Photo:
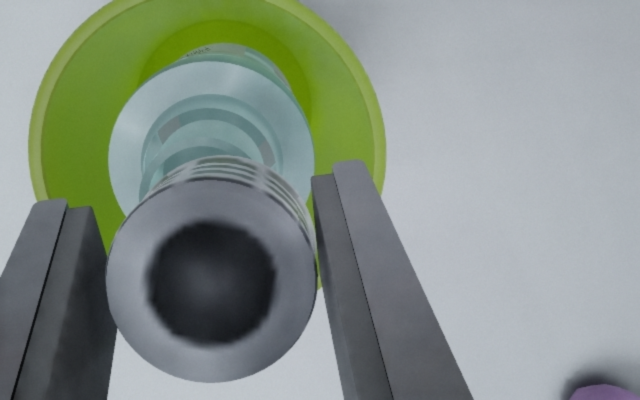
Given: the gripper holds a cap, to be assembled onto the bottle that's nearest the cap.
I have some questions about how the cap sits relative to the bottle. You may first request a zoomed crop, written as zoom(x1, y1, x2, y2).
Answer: zoom(110, 30, 430, 350)
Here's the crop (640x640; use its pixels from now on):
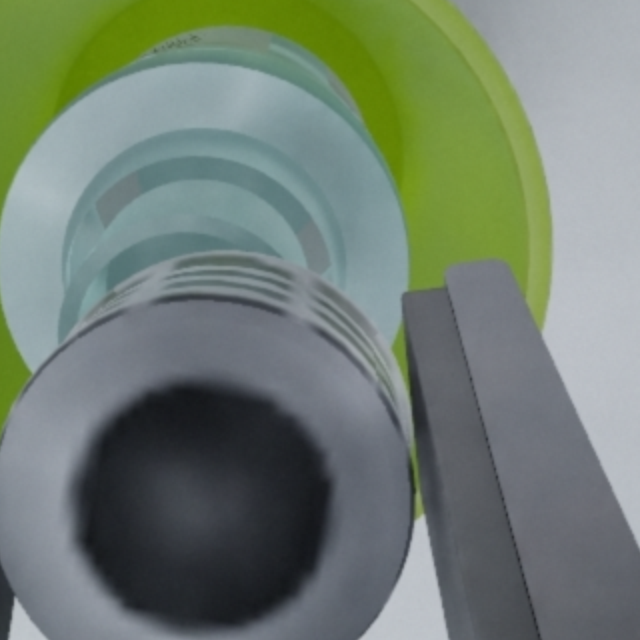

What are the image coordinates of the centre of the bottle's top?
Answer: [187, 340]

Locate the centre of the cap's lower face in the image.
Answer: [228, 433]

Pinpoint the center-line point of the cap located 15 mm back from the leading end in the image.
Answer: [213, 477]

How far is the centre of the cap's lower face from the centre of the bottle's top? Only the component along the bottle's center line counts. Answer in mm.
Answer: Unclear when looking along the axis: probably 5 to 18 mm. A look from the side would settle it.

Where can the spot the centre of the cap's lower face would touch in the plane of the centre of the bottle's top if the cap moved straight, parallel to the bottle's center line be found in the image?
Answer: [231, 405]

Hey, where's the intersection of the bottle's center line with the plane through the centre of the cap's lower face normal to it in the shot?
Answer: [181, 364]

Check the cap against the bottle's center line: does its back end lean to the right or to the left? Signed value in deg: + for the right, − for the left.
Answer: -2

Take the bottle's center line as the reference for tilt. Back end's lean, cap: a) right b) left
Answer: b

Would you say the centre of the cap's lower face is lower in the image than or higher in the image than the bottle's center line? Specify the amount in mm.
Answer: 5 mm lower

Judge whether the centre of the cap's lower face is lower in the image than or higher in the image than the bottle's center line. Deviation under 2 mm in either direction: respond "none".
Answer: lower

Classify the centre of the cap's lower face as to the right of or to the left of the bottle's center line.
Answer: right

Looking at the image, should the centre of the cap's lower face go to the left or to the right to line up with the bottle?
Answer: left

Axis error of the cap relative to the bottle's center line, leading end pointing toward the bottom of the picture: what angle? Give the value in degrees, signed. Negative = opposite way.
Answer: 6
